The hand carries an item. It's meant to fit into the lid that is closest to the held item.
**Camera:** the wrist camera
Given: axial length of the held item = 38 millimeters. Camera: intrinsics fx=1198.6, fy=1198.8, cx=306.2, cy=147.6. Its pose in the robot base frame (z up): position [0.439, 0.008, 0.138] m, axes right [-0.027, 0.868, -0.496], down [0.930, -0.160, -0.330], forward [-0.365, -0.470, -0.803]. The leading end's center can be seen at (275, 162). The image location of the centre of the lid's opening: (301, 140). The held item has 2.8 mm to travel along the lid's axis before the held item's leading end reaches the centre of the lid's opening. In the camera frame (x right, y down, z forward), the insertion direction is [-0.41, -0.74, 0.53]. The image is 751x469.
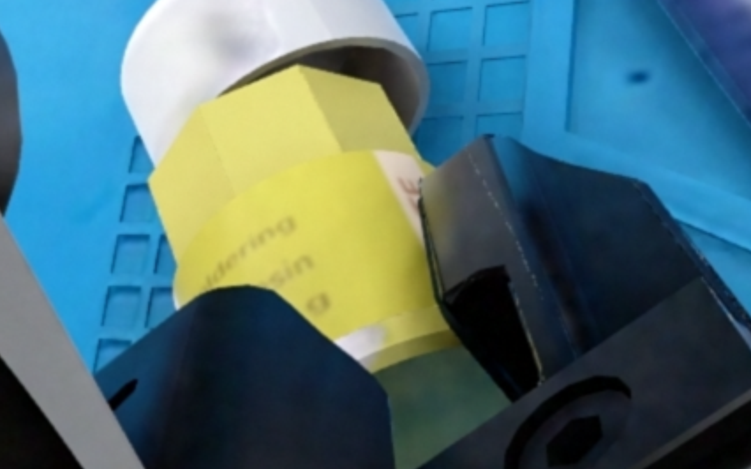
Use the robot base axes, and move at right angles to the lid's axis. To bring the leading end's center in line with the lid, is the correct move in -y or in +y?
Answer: +y
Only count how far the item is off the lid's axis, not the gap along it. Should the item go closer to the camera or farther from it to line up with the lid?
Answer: Farther
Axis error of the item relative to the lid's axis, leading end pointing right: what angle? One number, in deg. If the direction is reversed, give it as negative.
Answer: +3
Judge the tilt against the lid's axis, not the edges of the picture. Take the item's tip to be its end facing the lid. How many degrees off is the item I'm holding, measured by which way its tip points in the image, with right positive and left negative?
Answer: 3°
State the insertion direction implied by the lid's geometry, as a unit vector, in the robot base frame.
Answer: [-0.87, -0.49, 0.02]
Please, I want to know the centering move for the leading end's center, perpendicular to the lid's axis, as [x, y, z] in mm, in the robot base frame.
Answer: [-1.5, 2.5, -4.1]
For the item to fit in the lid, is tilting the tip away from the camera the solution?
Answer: No
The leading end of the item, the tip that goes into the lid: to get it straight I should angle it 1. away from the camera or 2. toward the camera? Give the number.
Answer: 2
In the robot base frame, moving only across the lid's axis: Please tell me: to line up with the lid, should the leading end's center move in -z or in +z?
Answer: -z
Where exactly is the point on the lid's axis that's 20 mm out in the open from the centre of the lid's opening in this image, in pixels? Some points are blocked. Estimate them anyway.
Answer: (375, 273)
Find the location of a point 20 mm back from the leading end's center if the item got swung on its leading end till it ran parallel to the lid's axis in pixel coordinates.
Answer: (348, 300)
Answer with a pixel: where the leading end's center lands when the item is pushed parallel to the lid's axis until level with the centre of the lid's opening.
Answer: (265, 144)
